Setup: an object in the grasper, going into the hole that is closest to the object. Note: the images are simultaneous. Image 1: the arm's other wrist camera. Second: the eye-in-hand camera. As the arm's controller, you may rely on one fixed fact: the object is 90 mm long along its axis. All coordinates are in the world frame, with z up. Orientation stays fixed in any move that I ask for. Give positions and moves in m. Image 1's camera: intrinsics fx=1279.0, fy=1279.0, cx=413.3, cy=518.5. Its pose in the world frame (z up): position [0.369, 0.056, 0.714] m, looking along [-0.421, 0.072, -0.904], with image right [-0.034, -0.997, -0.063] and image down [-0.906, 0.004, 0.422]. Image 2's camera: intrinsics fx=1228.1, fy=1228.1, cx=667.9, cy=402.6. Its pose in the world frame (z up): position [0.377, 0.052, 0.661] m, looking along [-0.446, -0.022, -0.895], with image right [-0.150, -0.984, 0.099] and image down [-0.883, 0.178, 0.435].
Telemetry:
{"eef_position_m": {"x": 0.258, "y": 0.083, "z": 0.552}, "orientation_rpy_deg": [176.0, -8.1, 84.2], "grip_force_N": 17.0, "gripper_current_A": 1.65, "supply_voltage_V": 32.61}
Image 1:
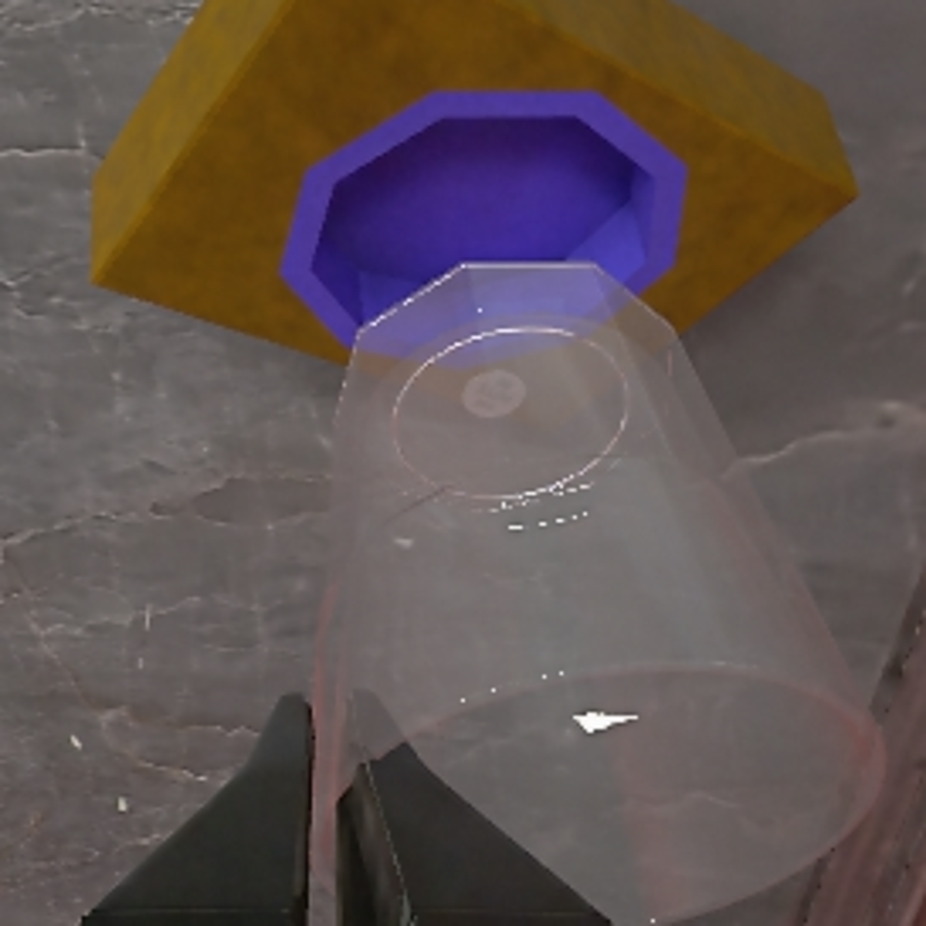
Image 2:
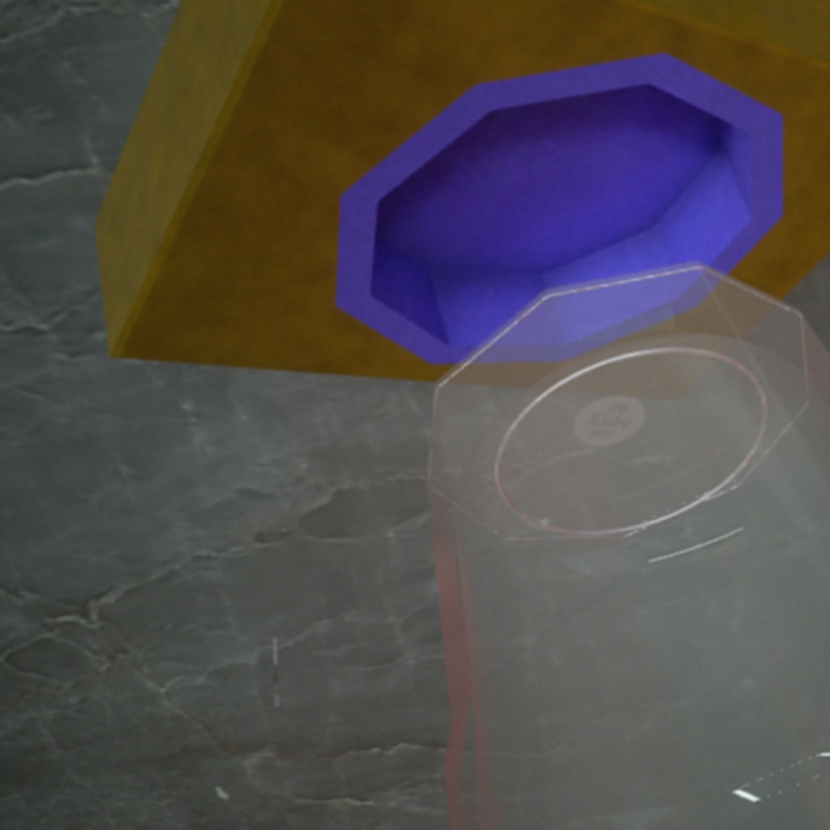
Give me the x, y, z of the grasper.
{"x": 0.258, "y": 0.083, "z": 0.552}
